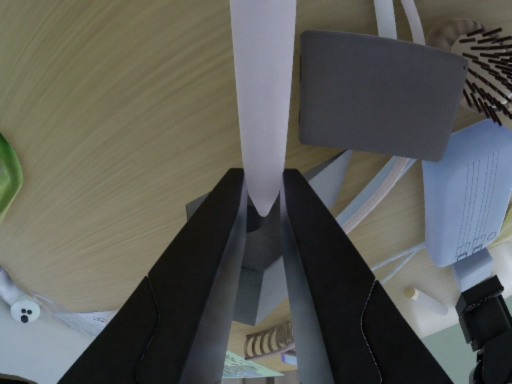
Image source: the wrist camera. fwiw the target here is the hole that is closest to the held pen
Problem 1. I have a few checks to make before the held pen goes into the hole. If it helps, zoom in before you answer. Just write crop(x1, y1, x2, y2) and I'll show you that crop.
crop(160, 110, 340, 290)
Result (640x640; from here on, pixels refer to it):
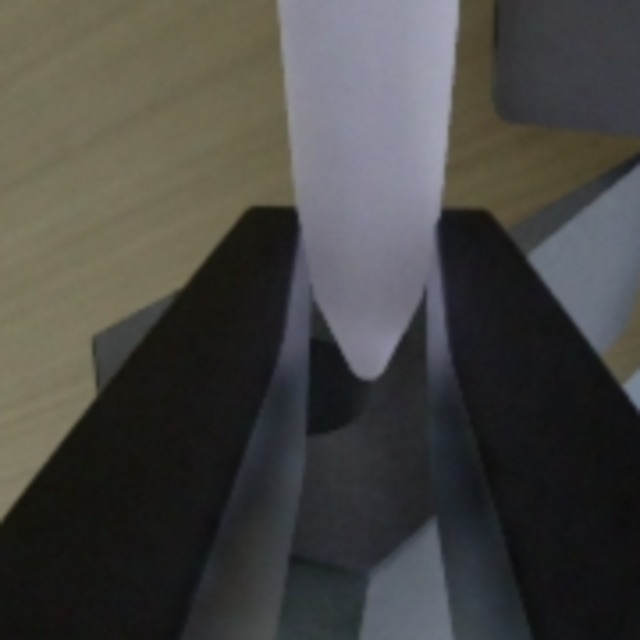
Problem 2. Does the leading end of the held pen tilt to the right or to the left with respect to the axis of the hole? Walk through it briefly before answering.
Leading end at (367, 364)
30 mm back along its center line: (369, 113)
If it were straight, that would be at (402, 47)
The difference has a component of 30.3 px to the left
At about 15.34 px/mm, that's 30.3 / 15.34 = 2.0 mm
Its tail end leans asin(2.0 / 30) = 4° that way, so its leading end points to the right
Answer: right
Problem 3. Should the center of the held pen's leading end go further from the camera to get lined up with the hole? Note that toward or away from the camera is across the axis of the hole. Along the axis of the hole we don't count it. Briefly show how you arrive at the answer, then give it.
Leading end at (367, 364), hole at (301, 384)
Gap along the axis ≈ 2.3 mm
Pushed straight in, it lands at (365, 382)
Its miss has a component of 6.6 px further from the camera
Scale that way ≈ 7.93 px/mm
Offset = 6.6 / 7.93 = 0.8 mm
Answer: no
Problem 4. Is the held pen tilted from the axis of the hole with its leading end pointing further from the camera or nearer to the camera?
further
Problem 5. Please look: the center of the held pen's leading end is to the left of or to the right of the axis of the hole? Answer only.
right
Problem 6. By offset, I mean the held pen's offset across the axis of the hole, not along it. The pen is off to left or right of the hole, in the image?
Right
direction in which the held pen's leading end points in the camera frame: [0.02, 0.58, 0.81]
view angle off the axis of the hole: 45°
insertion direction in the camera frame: [-0.06, 0.77, 0.63]
